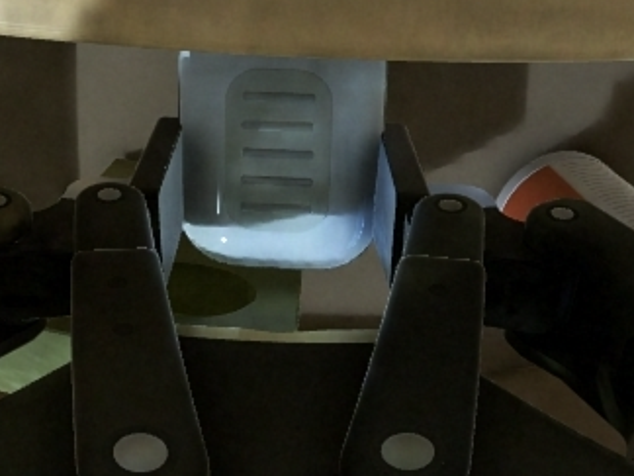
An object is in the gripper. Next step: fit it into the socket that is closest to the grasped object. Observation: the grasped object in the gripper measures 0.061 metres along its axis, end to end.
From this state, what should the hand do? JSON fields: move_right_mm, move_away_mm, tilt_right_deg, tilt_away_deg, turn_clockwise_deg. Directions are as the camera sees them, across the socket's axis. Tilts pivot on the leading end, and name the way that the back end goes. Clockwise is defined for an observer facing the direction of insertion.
{"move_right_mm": -28.6, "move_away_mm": -4.2, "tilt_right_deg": 1, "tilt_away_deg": -4, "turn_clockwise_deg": 0}
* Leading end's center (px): x=277, y=265
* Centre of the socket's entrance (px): x=151, y=283
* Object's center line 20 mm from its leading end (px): x=279, y=185
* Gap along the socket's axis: 4 mm
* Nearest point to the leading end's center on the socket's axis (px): x=151, y=269
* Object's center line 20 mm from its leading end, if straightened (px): x=281, y=188
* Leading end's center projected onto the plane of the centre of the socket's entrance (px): x=276, y=278
